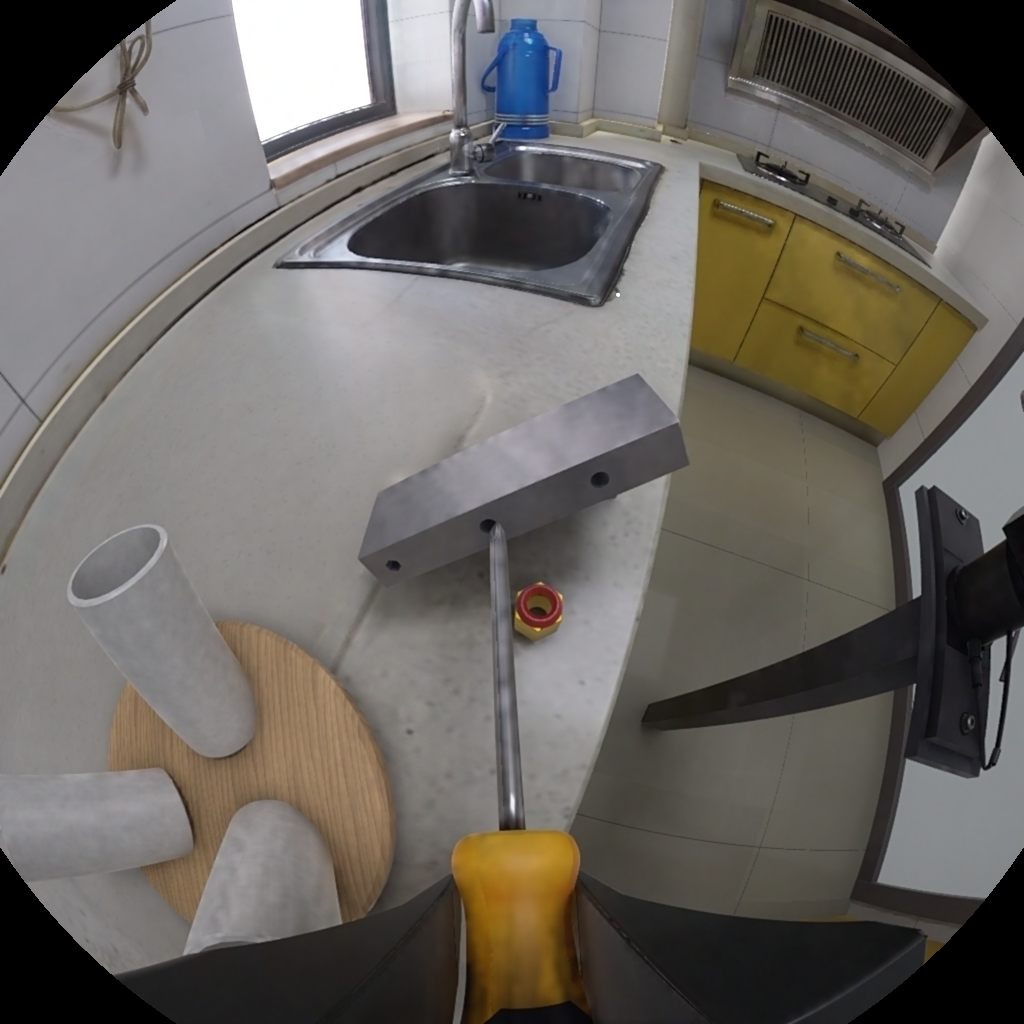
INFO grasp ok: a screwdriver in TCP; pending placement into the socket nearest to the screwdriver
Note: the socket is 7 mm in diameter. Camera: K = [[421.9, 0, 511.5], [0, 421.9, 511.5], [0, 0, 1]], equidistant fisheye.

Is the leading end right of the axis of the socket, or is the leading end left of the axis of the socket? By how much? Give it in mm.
3.2 mm right

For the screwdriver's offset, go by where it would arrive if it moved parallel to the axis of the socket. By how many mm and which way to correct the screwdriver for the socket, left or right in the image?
3.2 mm left

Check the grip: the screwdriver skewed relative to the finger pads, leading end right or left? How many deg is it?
0°

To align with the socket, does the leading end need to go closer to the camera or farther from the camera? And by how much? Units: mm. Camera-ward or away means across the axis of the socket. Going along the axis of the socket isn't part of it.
5.0 mm farther

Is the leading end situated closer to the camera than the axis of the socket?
yes

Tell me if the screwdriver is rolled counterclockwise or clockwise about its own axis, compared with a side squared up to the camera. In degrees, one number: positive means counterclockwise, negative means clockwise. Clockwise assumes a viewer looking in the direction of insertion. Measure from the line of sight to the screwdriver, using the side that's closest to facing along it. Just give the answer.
26

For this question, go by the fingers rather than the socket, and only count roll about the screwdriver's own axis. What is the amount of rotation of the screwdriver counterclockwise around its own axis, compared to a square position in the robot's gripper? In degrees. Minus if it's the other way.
25

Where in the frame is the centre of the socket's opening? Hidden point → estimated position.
[488, 526]

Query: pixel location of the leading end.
[497, 523]

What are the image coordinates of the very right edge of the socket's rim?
[498, 525]

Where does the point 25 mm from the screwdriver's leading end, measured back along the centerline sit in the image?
[499, 574]

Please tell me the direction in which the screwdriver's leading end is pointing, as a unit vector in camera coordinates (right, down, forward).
[-0.05, -0.63, 0.78]

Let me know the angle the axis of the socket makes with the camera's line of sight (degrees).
40

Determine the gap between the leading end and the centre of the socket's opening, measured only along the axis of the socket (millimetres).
4.5

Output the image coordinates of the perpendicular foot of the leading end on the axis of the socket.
[488, 534]

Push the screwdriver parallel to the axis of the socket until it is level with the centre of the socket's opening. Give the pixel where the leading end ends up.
[497, 515]
